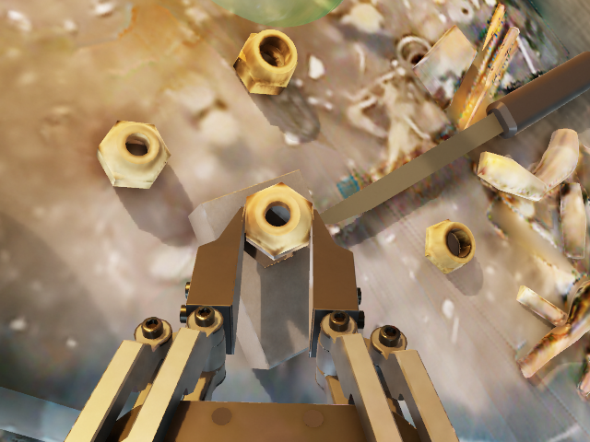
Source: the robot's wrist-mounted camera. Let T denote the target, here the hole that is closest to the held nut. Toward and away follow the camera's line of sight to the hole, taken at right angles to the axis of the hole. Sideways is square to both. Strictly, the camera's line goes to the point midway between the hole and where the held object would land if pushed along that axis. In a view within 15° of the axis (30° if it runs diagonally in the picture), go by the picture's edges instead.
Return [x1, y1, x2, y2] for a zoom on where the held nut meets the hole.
[210, 140, 360, 290]
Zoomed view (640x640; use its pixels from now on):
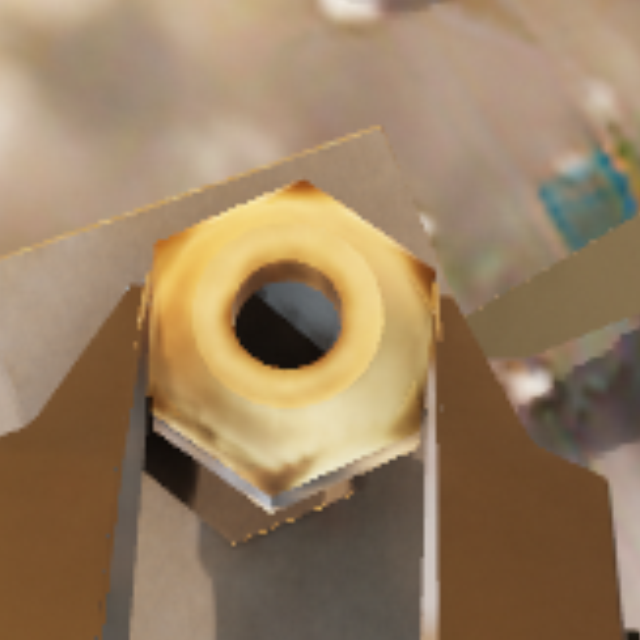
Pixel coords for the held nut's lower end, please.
(287, 360)
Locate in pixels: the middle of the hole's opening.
(247, 388)
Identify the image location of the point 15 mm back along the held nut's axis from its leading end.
(287, 323)
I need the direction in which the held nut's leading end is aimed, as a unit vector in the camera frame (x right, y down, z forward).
[-0.03, 0.21, 0.98]
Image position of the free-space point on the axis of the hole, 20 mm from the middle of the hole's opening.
(327, 343)
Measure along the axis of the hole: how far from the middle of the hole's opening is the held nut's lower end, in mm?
11.1 mm
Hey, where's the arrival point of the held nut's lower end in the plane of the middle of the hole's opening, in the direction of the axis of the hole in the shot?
(244, 384)
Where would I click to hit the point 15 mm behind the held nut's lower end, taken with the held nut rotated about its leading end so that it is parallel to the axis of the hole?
(351, 322)
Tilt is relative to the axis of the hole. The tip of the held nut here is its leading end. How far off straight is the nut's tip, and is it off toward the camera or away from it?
18°, away from the camera
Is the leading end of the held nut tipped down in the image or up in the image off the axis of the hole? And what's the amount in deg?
down, 10°
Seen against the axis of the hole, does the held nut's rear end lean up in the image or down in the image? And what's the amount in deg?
up, 10°
